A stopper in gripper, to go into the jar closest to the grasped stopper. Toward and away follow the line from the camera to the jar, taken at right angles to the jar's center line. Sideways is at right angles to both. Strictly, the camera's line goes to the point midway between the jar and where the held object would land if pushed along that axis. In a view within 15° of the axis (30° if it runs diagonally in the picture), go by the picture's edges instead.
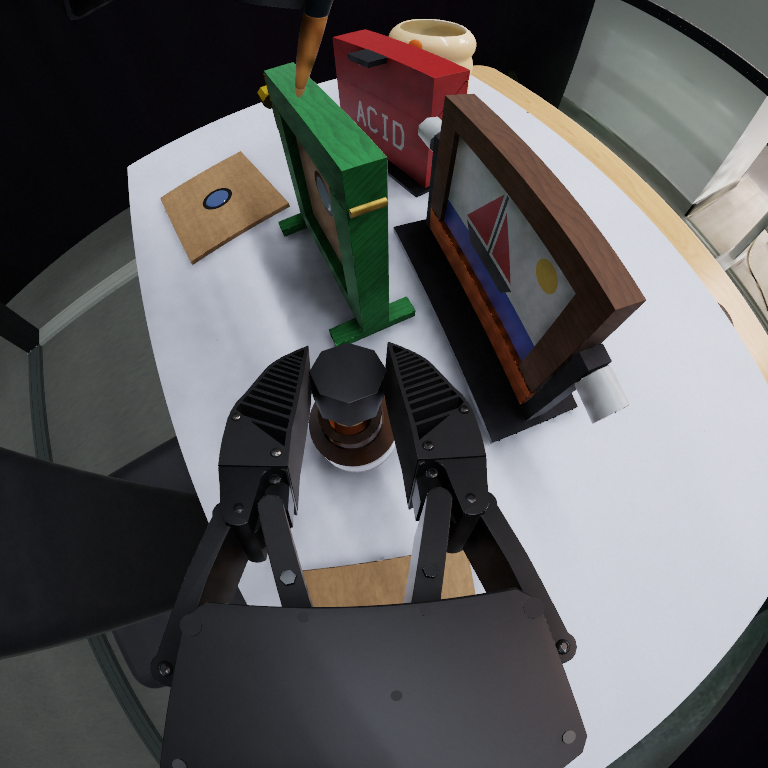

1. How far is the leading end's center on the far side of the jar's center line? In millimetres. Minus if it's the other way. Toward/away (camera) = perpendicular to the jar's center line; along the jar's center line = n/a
-4.3
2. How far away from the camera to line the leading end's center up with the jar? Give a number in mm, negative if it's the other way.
4.3
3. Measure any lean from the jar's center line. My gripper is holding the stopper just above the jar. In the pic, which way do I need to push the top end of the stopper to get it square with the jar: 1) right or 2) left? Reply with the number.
2
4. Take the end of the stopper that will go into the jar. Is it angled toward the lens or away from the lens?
Toward the lens
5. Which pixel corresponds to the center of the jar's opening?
[349, 412]
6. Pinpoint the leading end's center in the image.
[349, 409]
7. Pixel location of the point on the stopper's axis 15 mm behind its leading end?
[348, 390]
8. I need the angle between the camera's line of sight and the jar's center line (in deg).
16.6
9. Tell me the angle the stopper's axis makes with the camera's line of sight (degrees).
33.1
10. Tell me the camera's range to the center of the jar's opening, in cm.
20.0 cm
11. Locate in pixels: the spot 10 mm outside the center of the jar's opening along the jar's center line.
[347, 407]
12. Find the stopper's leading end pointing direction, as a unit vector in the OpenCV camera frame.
[-0.06, 0.60, 0.80]
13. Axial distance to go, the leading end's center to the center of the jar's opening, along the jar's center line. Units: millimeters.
19.8 mm
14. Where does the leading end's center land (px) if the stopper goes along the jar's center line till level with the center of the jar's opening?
[353, 419]
